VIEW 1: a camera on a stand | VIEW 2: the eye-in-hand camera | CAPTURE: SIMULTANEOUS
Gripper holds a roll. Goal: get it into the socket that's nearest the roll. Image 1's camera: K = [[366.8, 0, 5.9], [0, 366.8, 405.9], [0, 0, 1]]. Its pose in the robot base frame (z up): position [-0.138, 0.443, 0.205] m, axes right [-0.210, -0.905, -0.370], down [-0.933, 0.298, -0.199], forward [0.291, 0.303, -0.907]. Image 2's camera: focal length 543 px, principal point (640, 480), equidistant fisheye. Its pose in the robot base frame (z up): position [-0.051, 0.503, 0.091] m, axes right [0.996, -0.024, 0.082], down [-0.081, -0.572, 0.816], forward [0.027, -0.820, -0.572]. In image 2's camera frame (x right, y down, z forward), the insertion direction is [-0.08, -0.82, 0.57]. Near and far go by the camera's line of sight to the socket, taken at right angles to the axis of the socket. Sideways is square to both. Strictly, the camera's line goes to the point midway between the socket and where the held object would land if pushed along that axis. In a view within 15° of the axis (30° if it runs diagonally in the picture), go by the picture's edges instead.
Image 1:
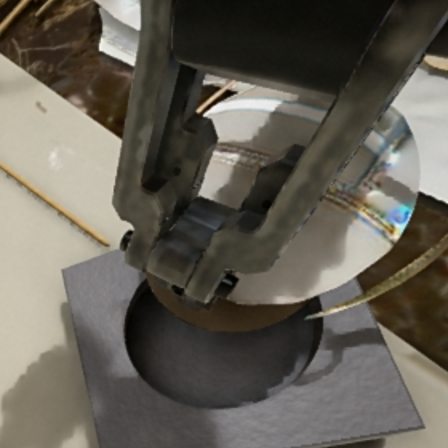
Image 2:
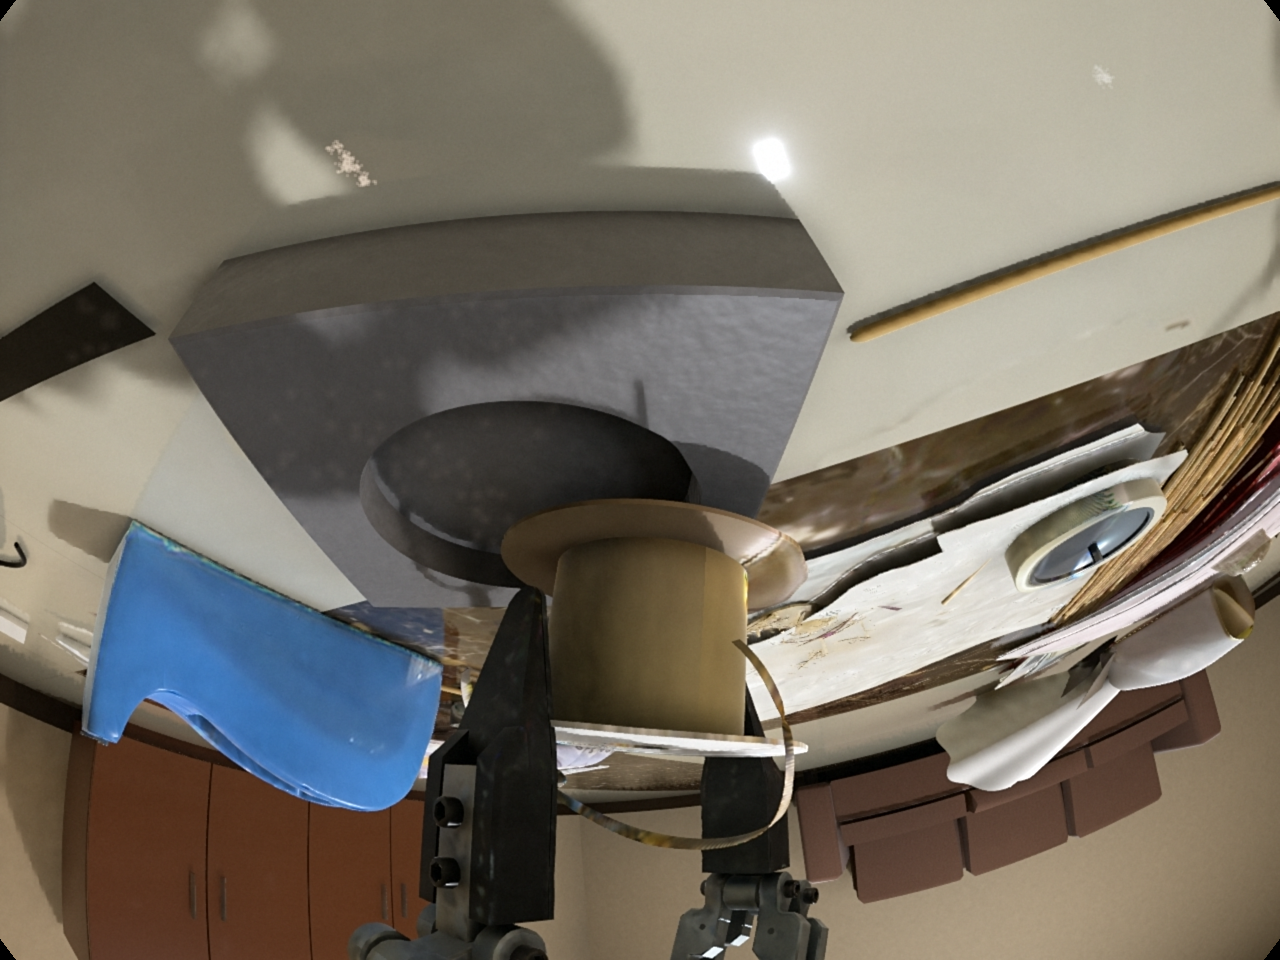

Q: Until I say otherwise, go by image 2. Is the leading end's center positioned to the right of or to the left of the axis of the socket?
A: right
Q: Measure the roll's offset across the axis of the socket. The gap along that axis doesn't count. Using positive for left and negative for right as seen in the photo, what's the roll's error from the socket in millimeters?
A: -29 mm
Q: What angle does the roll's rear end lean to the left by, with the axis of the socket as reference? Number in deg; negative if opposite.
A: 10
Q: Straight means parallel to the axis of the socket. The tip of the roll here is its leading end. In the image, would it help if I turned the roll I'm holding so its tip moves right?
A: No
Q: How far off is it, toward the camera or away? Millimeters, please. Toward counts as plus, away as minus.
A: -14 mm
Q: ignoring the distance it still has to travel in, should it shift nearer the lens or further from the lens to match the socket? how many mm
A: nearer the lens, 14 mm
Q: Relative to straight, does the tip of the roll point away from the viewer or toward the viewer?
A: toward
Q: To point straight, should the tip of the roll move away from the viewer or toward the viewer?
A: away
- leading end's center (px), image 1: (234, 247)
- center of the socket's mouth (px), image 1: (214, 322)
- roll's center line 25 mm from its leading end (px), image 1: (255, 216)
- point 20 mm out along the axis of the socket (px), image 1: (221, 303)
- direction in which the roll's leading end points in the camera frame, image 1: [0.27, 0.06, 0.96]
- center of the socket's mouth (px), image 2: (531, 519)
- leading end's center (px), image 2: (654, 573)
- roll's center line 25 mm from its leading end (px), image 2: (646, 671)
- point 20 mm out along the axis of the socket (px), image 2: (529, 599)
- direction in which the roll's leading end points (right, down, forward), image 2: [0.09, -0.85, 0.51]
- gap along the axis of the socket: 8 mm
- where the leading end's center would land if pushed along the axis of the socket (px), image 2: (651, 544)
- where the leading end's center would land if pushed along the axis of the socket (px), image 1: (230, 258)
